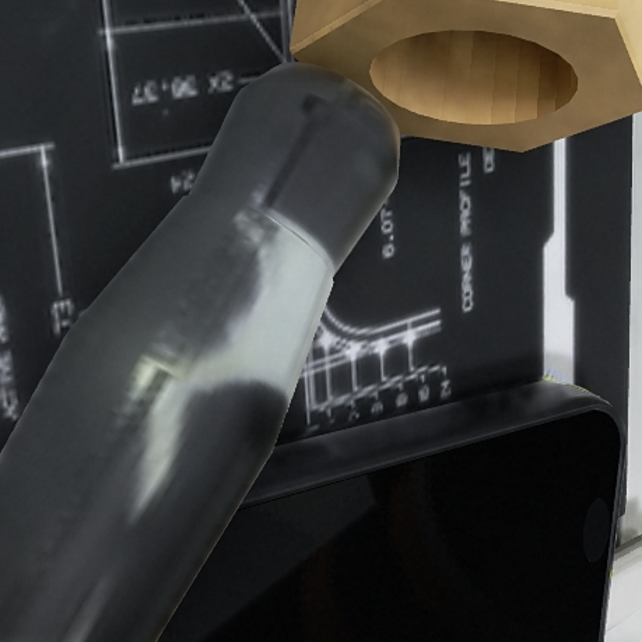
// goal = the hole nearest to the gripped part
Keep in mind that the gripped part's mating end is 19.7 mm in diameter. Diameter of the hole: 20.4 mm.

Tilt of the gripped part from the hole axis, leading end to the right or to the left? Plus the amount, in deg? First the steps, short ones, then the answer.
Leading end at (333, 111)
50 mm back along its center line: (71, 566)
If it were straight, that would be at (261, 629)
The difference has a component of 187.6 px to the left
At about 11.51 px/mm, that's 187.6 / 11.51 = 16.3 mm
Its back end leans asin(16.3 / 50) = 19° that way, so its leading end points to the right
Final answer: Right, 19°

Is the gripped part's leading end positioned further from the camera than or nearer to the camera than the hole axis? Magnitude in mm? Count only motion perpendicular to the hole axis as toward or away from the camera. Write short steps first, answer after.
Leading end at (333, 111), hole at (472, 81)
Gap along the axis ≈ 2.8 mm
Pushed straight in, it lands at (336, 86)
Its miss has a component of 19.7 px further from the camera
Scale that way ≈ 4.33 px/mm
Offset = 19.7 / 4.33 = 4.5 mm
Final answer: Further, 4.5 mm

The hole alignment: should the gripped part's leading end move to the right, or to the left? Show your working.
Leading end at (333, 111), hole at (472, 81)
Gap along the axis ≈ 2.8 mm
Pushed straight in, it lands at (336, 86)
Its miss has a component of 134.3 px to the left
Scale that way ≈ 9.81 px/mm
Offset = 134.3 / 9.81 = 13.7 mm
Final answer: Right

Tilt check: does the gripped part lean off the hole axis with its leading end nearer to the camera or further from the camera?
Further
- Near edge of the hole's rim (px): (485, 31)
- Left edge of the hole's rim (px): (369, 70)
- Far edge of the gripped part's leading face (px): (330, 148)
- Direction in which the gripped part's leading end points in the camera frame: [0.45, -0.80, 0.39]
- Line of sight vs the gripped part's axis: 63°
